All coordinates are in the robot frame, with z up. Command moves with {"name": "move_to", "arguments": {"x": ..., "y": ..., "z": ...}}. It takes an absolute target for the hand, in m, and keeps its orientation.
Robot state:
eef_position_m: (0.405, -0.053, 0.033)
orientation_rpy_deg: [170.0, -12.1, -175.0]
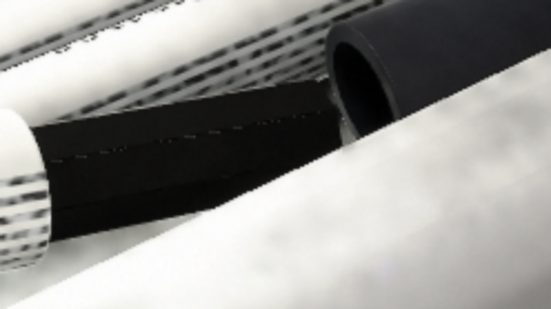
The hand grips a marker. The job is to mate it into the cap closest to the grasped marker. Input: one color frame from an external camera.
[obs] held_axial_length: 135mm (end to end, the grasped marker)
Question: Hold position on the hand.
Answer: {"name": "move_to", "arguments": {"x": 0.405, "y": -0.053, "z": 0.033}}
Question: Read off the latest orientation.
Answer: [170.0, -12.1, -175.0]
